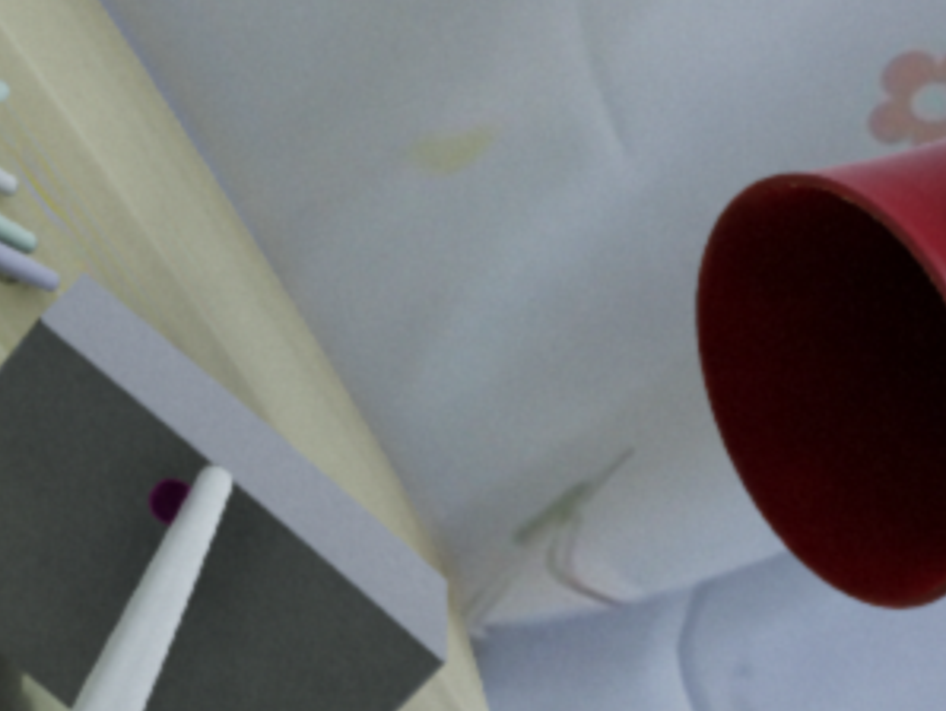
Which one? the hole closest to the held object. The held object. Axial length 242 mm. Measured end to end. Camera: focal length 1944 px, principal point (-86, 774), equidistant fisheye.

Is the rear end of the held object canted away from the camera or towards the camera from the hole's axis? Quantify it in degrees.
0°
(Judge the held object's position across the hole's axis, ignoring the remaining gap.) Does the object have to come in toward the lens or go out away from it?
out
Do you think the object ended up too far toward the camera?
Yes
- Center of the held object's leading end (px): (216, 479)
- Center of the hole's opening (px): (173, 502)
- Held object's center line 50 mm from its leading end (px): (148, 624)
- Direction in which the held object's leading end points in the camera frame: [0.27, -0.41, 0.87]
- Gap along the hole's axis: 6.1 mm
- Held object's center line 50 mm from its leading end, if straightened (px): (157, 627)
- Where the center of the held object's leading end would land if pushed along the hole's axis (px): (221, 465)
